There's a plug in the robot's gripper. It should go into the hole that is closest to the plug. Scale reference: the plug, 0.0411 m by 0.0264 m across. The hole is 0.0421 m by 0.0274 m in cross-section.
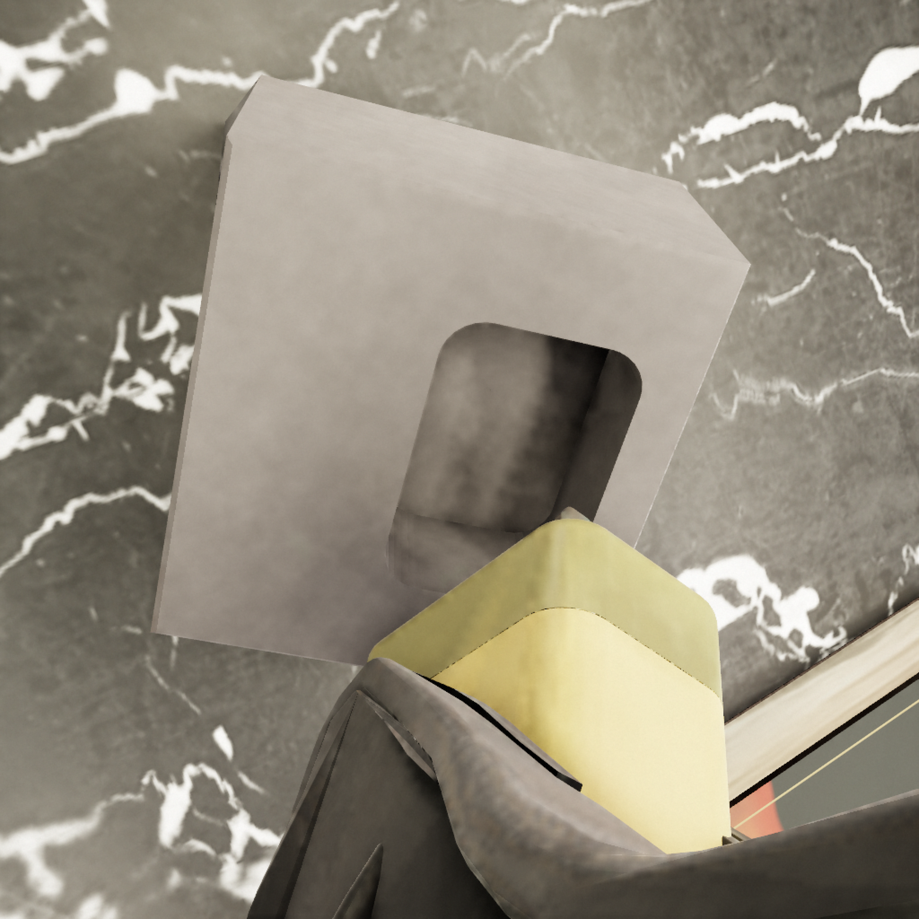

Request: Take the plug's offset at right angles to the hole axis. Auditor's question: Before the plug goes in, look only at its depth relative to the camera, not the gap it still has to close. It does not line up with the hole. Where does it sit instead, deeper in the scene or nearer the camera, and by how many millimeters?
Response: Deeper in the scene, 6.9 mm

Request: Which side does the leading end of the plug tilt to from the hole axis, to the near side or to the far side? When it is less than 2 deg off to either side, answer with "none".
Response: Near side

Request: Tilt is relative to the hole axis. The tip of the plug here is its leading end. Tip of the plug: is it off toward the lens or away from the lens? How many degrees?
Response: Toward the lens, 10.6°

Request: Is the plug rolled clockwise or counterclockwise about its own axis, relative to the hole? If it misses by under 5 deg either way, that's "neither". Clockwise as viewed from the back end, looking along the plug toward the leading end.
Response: Clockwise

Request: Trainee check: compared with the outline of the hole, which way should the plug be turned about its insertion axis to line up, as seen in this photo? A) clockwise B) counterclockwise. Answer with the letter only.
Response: B

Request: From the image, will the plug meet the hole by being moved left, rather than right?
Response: Yes

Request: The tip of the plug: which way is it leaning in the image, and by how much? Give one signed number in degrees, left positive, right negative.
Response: -12.7°

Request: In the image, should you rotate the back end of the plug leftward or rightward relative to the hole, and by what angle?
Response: Rightward, 12.7°

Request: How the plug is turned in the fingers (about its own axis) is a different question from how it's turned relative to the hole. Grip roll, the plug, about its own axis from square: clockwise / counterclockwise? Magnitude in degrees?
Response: Clockwise, 6.7 deg
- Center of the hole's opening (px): (508, 475)
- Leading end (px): (543, 538)
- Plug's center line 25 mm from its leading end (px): (529, 692)
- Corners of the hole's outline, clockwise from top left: (449, 313), (655, 359), (558, 613), (376, 581)
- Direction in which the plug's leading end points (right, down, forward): [0.13, -0.67, 0.73]
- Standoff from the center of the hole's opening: 6.2 mm
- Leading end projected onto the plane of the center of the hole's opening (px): (538, 513)
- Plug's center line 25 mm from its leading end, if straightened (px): (570, 660)
